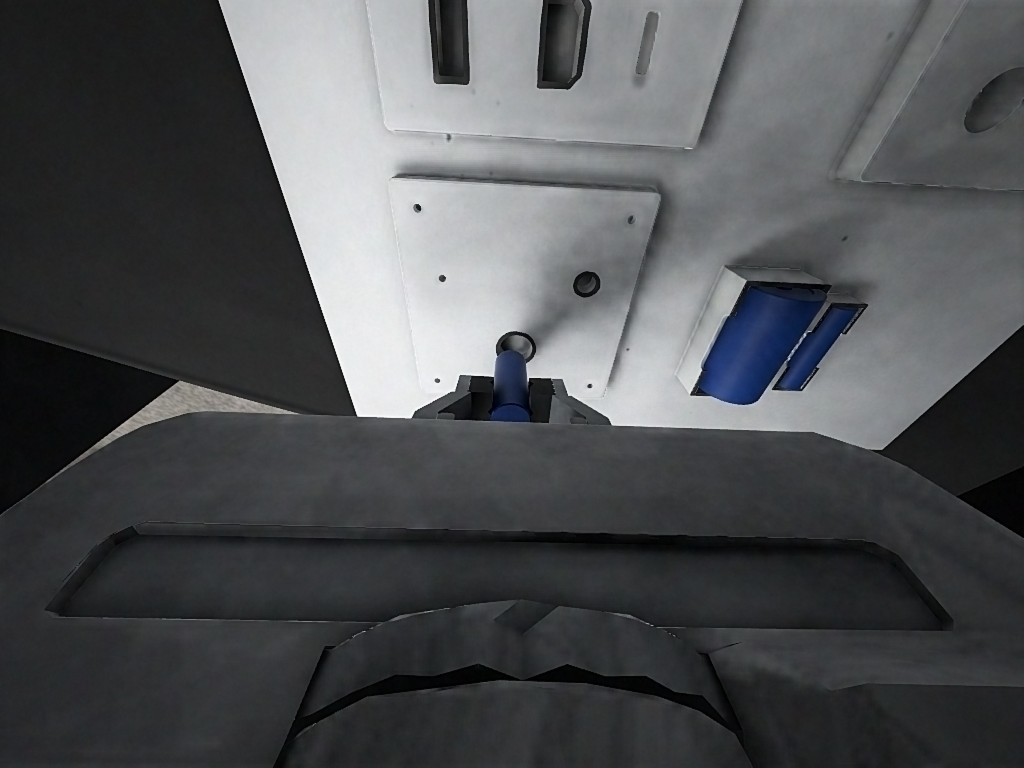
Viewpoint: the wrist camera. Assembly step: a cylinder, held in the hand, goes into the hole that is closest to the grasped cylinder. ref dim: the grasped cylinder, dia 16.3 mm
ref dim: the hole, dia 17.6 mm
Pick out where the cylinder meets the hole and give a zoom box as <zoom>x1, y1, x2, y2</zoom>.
<zoom>430, 320, 580, 470</zoom>
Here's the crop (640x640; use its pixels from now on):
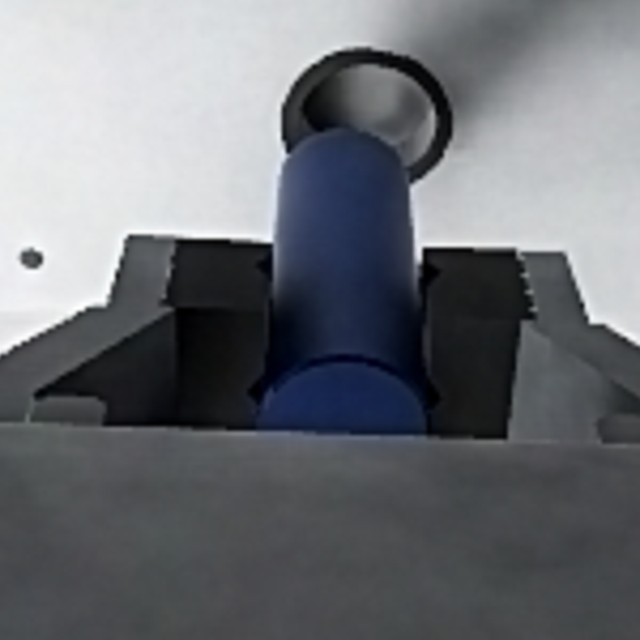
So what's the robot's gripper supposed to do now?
Tilt the cylinder's rear end 7 deg away from the camera, pivoting on its leading end. Move the cylinder 3 mm right and 3 mm toward the camera. Then guide it straight in.
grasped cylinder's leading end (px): (343, 186)
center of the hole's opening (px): (367, 126)
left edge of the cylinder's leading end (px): (278, 187)
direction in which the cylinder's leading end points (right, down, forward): [-0.01, -0.51, 0.86]
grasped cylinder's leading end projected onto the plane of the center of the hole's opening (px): (343, 145)
